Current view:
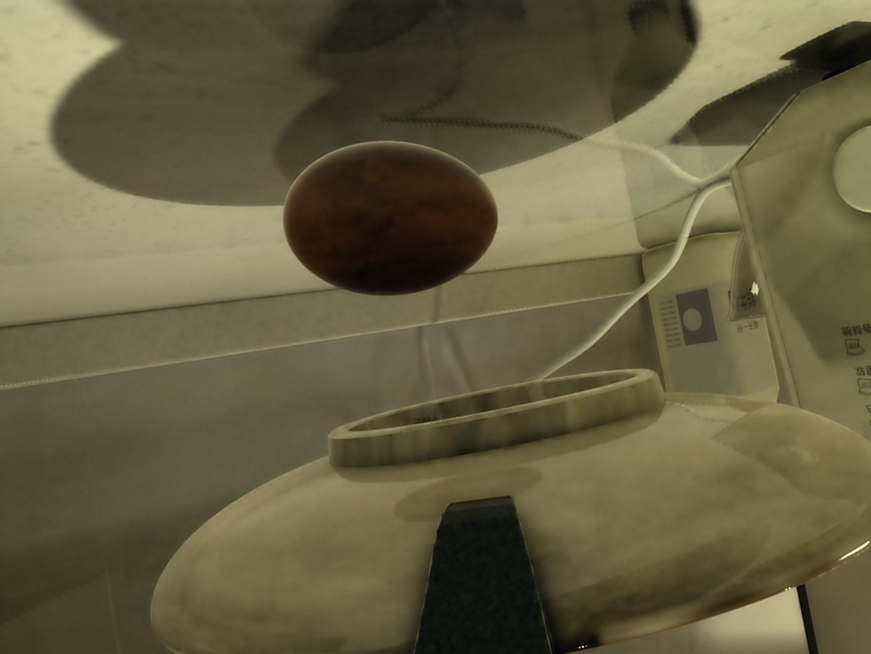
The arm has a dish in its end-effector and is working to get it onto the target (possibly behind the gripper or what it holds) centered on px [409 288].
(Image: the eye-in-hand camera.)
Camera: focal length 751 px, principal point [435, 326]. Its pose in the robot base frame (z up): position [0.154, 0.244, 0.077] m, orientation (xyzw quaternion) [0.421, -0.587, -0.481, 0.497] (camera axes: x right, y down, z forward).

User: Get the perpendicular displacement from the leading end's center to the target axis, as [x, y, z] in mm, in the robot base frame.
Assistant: [-4.8, 17.3, 0.0]

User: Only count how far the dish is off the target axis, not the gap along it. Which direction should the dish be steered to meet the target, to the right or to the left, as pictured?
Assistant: It should be steered to the left.

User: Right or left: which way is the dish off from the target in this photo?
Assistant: It's off to the right.

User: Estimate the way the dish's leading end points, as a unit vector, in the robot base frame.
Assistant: [0.01, 0.02, -1.00]

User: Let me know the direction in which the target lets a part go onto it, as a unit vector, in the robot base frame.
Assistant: [0.00, 0.00, -1.00]

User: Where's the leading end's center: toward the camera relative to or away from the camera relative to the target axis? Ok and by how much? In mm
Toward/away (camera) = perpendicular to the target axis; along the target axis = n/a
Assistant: Unclear from this view: probably between 15 mm toward and 4 mm toward. A closer look or another angle would help.

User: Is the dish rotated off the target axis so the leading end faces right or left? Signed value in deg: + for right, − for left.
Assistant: -1

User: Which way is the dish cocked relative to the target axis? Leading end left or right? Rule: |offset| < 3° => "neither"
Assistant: neither

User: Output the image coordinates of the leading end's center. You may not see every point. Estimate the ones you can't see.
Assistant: [491, 397]

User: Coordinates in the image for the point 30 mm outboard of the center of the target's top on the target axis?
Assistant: [429, 395]

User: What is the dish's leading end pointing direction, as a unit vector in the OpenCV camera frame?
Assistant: [-0.19, -0.98, 0.04]

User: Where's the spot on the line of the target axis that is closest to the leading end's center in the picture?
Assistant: [431, 406]

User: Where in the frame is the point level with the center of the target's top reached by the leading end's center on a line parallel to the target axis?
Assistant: [469, 275]

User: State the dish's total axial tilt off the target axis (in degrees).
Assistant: 1°
